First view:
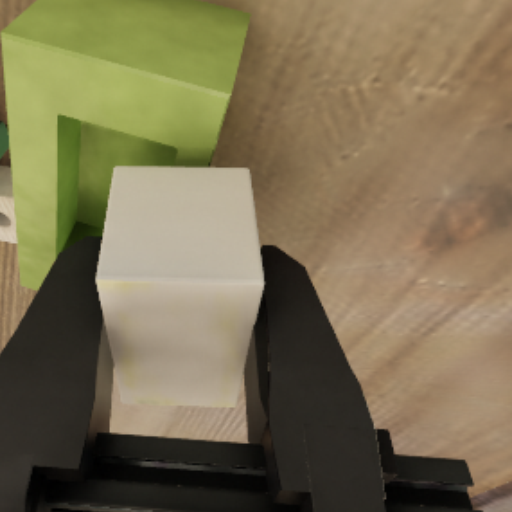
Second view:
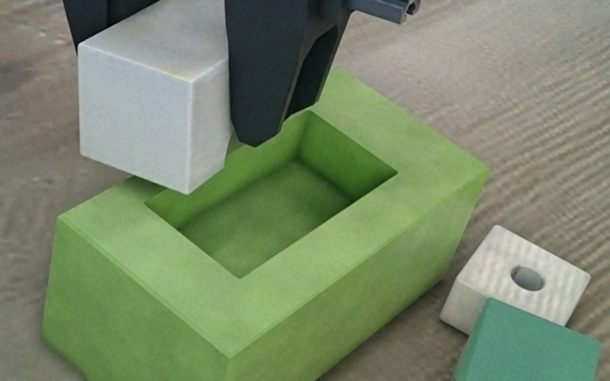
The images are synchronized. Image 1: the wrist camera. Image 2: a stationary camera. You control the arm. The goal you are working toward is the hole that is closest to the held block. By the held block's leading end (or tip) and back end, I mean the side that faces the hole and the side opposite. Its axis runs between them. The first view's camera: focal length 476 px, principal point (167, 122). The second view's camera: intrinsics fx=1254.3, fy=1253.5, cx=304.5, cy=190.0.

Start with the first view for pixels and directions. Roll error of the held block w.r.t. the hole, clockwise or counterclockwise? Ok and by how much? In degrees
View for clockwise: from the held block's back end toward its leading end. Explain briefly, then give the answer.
Across its leading end, its midline runs from (123, 244) to (237, 246)
Matched to the hole, that would run from (123, 238) to (236, 251)
So it's rolled about 9° counterclockwise
So: Counterclockwise, 9 deg

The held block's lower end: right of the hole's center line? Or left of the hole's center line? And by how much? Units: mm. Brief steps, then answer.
Leading end at (180, 245), hole at (107, 212)
Gap along the axis ≈ 6.1 mm
Pushed straight in, it lands at (185, 227)
Its miss has a component of 78.1 px right
Scale that way ≈ 3.57 px/mm
Offset = 78.1 / 3.57 = 21.9 mm
So: Right, 21.9 mm

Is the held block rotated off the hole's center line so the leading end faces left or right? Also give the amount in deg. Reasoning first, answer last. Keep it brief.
Leading end at (180, 245)
20 mm back along its center line: (179, 318)
If it were straight, that would be at (161, 313)
The difference has a component of 18.7 px right
At about 4.3 px/mm, that's 18.7 / 4.3 = 4.3 mm
Its back end leans asin(4.3 / 20) = 12° that way, so its leading end points left
So: Left, 12 deg

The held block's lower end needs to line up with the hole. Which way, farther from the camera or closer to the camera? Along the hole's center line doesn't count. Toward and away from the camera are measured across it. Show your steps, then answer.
The first view: leading end at (180, 245), hole at (107, 212)
The second view: leading end at (205, 124), hole at (277, 186)
Let g be the gap along the axis, d the offset away from the first view's camera, and s the offset to the right in the first view
s ≈ 21.9 mm
In the first view it looks -0.1 mm out along the axis: 0.79 g + 0.61 d - 0.06 s = -0.1
In the second view it looks -21.1 mm across the axis (right is positive): 0.59 d - 0.81 s = -21.1
Solving: g = 5.9 mm, d = -5.7 mm
So: Farther

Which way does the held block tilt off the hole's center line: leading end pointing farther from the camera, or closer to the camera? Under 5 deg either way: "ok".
ok

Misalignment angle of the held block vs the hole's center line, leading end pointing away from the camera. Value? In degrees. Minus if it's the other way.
-1

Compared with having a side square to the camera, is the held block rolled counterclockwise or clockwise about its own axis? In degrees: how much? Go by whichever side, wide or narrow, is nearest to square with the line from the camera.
0 deg
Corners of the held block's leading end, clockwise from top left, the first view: (113, 163), (249, 165), (229, 304), (131, 302)
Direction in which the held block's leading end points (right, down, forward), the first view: [0.03, -0.66, 0.75]
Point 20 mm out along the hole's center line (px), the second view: (295, 124)
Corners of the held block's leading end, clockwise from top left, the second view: (78, 156), (220, 64), (319, 96), (187, 197)
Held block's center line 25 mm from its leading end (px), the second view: (209, 31)
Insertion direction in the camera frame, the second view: [-0.23, 0.74, 0.64]
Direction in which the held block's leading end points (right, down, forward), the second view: [-0.08, 0.85, 0.52]
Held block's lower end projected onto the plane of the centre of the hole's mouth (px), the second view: (201, 143)
